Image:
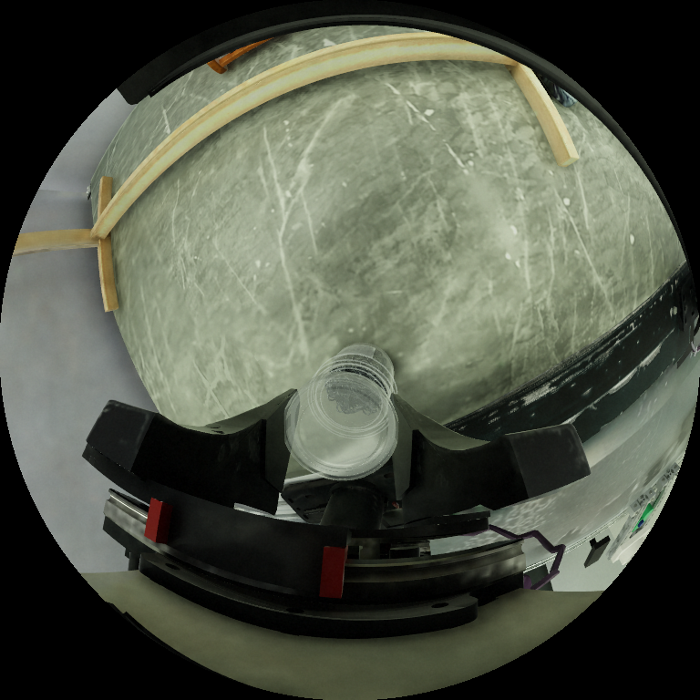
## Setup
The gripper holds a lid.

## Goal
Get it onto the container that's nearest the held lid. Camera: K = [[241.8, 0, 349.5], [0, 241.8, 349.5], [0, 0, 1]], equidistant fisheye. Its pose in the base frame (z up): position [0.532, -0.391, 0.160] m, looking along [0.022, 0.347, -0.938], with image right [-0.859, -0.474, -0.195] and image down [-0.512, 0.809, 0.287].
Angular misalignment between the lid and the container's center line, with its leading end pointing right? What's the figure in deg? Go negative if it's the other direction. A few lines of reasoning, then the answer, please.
Leading end at [341, 424]
10 mm back along its center line: [339, 432]
If it were straight, that would be at [336, 435]
The difference has a component of 1.6 px right
At about 2.0 px/mm, that's 1.6 / 2.0 = 0.8 mm
Its tail end leans asin(0.8 / 10) = 5° that way, so its leading end points left
=> -5
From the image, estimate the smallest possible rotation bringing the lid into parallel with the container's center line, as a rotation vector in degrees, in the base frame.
[-14, 2, 0]
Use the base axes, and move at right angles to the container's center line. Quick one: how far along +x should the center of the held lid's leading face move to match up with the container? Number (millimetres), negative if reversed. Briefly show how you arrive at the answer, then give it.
Move right ≈ 0.3 mm, along [-0.98, -0.17, 0.00]
Move to the far side ≈ 2.8 mm, along [-0.17, 0.98, 0.00]
x: 0.3 × -0.98 + 2.8 × -0.17 = -0.8 mm
=> -0.8
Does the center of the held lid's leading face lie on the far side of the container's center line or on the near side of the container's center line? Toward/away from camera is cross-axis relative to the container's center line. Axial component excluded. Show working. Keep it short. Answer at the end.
Leading end at [341, 424], container at [350, 402]
Gap along the axis ≈ 28.9 mm
Pushed straight on, it lands at [351, 399]
Its miss has a component of 3.7 px to the near side
Scale that way ≈ 1.33 px/mm
Offset = 3.7 / 1.33 = 2.8 mm
=> Near side
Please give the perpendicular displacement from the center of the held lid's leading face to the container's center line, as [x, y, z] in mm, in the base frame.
[-0.8, 2.7, 0.0]
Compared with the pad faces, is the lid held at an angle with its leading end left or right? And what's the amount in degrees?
0°
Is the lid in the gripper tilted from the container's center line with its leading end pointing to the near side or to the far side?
Far side
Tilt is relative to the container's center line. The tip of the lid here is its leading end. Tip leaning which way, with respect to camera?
Away from the camera.
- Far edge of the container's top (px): [339, 430]
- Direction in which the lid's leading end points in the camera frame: [0.04, -0.11, 0.99]
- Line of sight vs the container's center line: 31°
